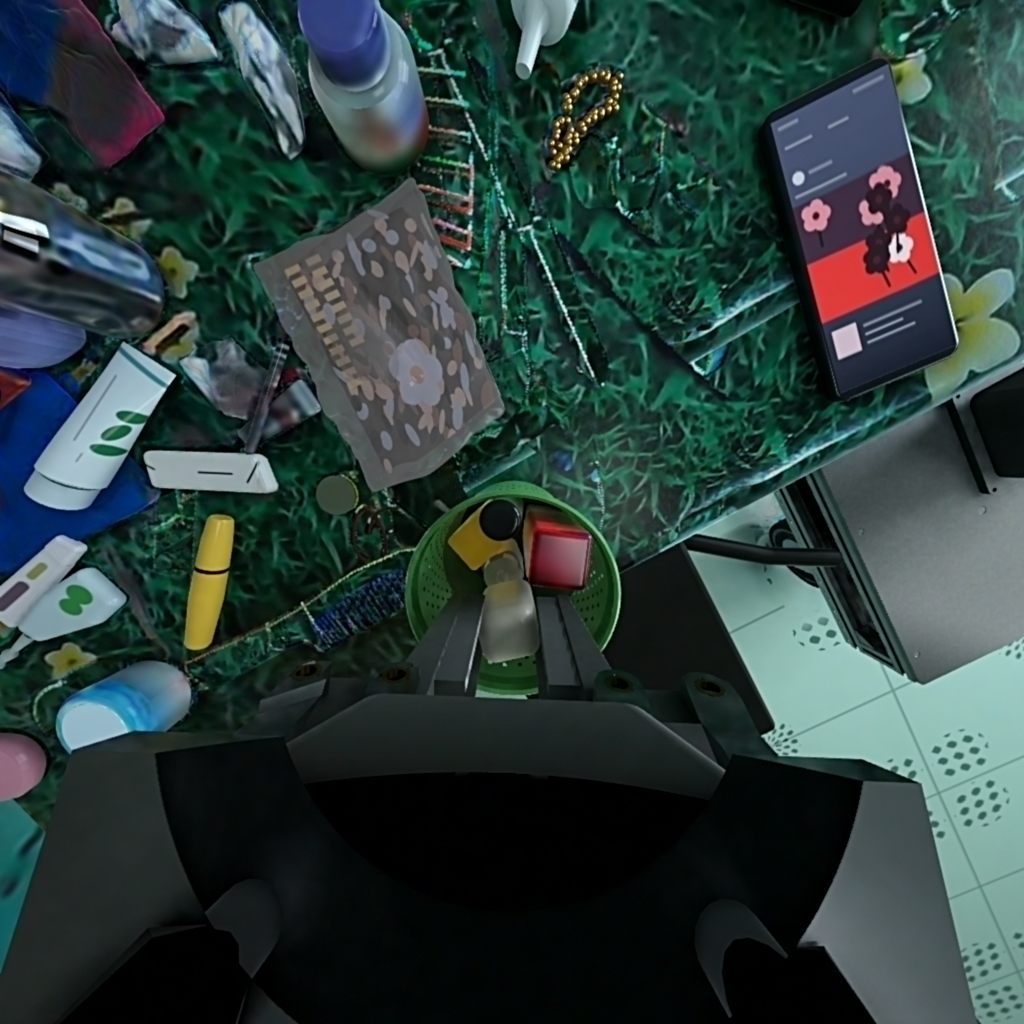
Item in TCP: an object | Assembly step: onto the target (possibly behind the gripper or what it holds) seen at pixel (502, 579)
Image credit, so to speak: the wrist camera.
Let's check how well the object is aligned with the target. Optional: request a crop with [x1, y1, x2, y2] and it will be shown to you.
[460, 560, 560, 660]
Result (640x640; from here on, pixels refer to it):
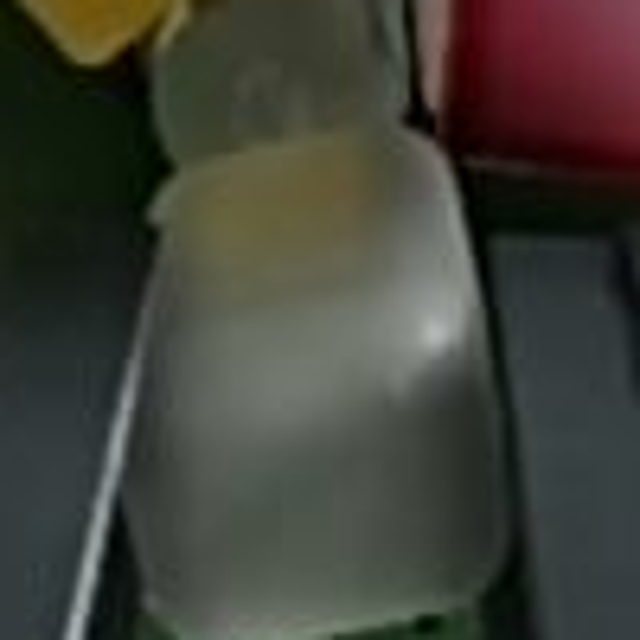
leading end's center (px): (317, 276)
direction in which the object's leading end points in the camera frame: [0.01, -0.11, 0.99]
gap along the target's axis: 32.2 mm
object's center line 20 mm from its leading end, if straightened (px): (312, 408)
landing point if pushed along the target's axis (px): (323, 120)
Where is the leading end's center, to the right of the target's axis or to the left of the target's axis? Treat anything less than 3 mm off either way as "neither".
right
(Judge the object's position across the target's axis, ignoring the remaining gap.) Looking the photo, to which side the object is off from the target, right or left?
Right
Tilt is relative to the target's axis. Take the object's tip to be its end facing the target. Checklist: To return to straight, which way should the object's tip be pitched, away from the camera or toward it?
The tip should be pitched 3° toward the camera.
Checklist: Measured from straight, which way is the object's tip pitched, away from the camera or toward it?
The tip is pitched 3° away from the camera.
